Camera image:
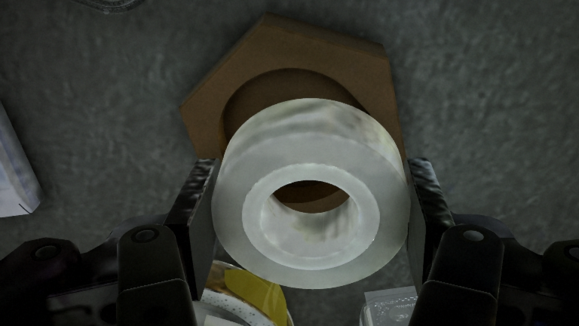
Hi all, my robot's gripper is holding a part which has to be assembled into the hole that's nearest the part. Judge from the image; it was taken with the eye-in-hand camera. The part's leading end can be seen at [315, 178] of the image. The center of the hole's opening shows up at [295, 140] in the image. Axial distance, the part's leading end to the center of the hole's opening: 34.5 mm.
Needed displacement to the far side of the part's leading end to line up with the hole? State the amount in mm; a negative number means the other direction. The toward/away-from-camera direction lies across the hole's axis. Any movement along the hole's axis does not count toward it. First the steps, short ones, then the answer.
Leading end at [315, 178], hole at [295, 140]
Gap along the axis ≈ 34.5 mm
Pushed straight in, it lands at [315, 130]
Its miss has a component of 10.9 px to the near side
Scale that way ≈ 2.53 px/mm
Offset = 10.9 / 2.53 = 4.3 mm
So: 4.3

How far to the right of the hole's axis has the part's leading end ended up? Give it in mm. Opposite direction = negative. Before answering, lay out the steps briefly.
Leading end at [315, 178], hole at [295, 140]
Gap along the axis ≈ 34.5 mm
Pushed straight in, it lands at [315, 130]
Its miss has a component of 19.4 px right
Scale that way ≈ 2.79 px/mm
Offset = 19.4 / 2.79 = 7.0 mm
So: 7.0

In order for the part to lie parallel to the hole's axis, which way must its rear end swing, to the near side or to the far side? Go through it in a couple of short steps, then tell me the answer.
If it were straight, the part would be seen about 30° from end-on
It's seen about 35° from end-on
Its rear end leans 35 - 30 = 5° to the far side, so its leading end points to the near side
So: near side

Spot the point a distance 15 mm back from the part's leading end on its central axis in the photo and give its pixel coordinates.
[314, 209]

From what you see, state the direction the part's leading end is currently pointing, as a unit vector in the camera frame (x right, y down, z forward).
[0.05, -0.55, 0.84]

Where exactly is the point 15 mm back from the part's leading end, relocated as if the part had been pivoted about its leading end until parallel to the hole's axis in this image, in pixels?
[315, 205]

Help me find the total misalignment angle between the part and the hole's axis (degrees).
5°
